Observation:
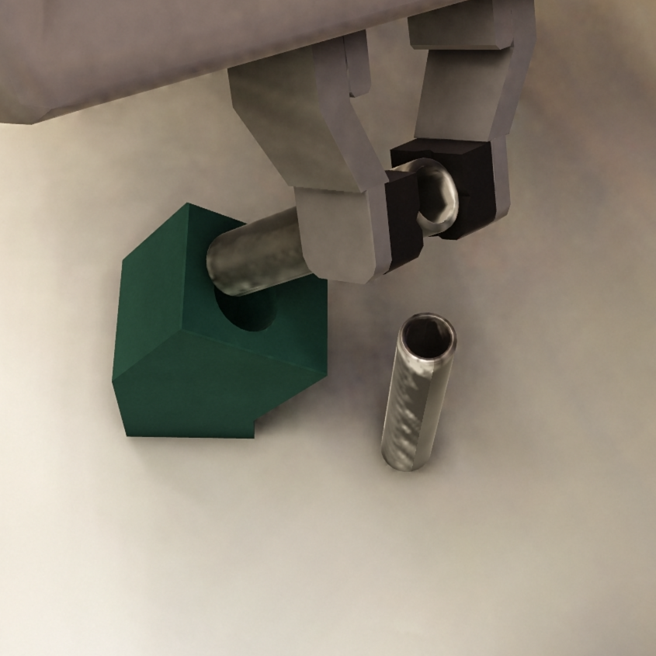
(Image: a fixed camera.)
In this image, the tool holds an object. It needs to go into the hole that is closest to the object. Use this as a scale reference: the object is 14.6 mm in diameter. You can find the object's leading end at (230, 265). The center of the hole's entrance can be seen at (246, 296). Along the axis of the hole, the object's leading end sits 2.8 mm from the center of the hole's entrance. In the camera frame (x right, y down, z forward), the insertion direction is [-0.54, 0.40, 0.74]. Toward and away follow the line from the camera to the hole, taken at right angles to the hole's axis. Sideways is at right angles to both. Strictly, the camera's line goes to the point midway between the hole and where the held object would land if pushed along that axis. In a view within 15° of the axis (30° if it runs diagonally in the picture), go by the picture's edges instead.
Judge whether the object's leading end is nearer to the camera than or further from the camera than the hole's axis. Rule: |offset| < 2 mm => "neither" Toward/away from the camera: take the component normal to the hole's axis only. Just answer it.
neither

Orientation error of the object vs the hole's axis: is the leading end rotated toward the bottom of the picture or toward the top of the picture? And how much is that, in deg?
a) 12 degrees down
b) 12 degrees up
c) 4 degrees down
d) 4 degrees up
b

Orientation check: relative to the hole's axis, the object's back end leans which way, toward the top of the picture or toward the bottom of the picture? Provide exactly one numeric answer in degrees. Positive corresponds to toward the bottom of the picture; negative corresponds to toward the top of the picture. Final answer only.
12

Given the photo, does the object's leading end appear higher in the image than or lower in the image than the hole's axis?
Higher

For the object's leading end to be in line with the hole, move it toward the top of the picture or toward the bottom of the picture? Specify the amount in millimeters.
7.7 mm down

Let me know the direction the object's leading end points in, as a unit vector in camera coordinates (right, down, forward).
[-0.62, 0.20, 0.76]

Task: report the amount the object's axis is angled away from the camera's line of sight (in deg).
39

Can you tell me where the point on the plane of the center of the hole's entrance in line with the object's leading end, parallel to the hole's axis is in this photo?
(224, 270)

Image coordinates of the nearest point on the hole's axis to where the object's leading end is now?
(253, 291)

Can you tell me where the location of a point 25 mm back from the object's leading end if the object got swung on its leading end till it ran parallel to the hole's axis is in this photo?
(292, 216)

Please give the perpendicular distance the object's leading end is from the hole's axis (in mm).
7.7
